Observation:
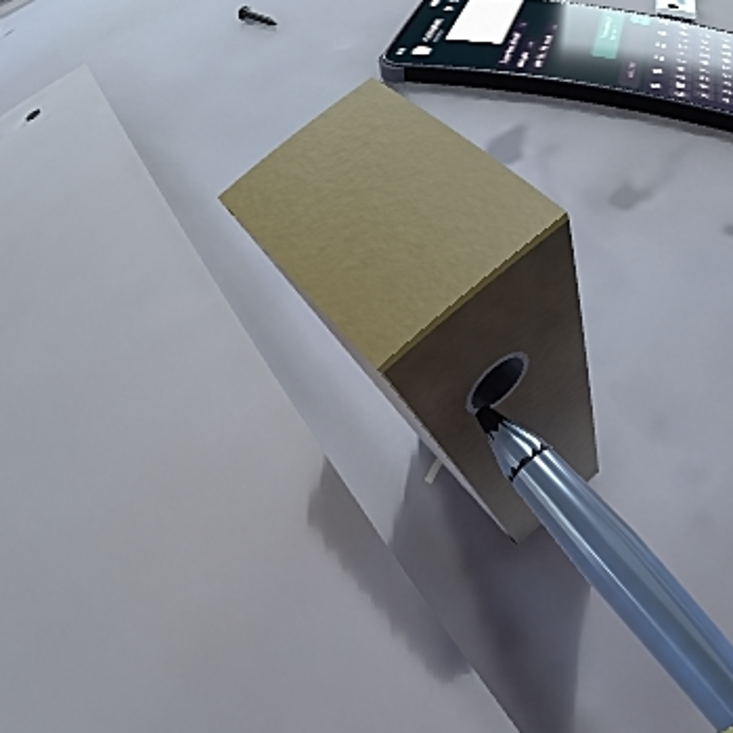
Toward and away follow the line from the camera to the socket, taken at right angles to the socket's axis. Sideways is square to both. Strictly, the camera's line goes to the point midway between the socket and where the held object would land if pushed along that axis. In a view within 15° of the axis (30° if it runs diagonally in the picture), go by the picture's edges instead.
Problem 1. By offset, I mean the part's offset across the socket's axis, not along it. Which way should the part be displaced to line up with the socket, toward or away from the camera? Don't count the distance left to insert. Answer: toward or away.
away
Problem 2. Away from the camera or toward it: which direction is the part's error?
Toward the camera.
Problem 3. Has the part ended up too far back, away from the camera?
No
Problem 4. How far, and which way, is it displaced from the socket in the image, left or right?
4.2 mm left
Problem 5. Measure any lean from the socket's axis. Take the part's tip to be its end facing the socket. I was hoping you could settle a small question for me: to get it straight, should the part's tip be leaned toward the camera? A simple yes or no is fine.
No
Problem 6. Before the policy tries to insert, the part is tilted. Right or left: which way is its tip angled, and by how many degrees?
Right, 1.8 degrees
